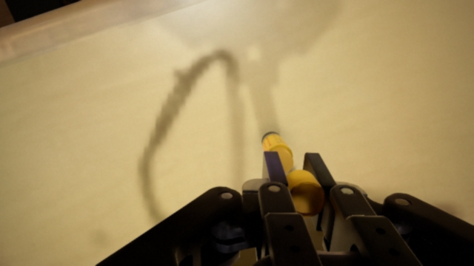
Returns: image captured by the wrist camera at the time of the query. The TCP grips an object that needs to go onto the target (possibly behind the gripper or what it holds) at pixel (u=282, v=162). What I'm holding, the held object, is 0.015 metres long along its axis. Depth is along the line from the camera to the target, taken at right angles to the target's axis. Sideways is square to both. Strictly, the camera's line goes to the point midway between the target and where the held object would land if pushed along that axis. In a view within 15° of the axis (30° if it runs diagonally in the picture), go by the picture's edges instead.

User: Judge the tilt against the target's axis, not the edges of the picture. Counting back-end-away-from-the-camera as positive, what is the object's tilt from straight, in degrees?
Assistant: 4 degrees
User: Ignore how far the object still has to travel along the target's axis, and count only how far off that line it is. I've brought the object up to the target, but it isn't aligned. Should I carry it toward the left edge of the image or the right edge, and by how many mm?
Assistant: The left edge, 1.9 mm
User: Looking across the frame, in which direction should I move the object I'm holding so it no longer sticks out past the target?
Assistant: To the left.
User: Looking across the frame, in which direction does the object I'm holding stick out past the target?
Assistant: To the right.
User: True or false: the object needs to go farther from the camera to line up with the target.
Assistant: False
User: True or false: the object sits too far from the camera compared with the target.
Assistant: True
